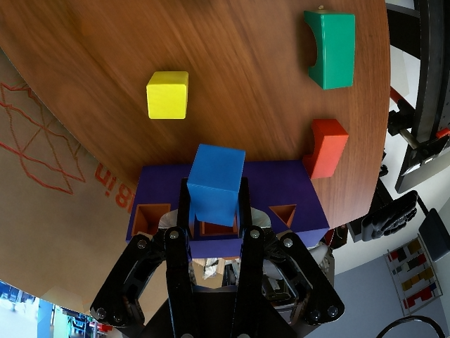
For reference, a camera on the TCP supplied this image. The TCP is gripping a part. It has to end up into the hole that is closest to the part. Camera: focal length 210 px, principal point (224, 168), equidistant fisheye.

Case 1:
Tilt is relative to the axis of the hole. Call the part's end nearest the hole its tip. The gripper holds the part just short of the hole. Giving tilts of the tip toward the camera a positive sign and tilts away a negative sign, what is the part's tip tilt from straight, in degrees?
-12°
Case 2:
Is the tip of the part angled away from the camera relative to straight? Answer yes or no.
yes
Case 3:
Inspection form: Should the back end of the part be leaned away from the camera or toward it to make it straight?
The back end should be leaned 12° away from the camera.
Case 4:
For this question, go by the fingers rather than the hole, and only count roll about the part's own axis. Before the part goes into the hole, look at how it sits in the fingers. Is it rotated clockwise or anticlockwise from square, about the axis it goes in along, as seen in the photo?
It's rotated clockwise from square.
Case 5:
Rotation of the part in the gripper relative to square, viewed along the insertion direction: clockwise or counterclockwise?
Clockwise
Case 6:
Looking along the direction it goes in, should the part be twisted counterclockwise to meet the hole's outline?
Yes.
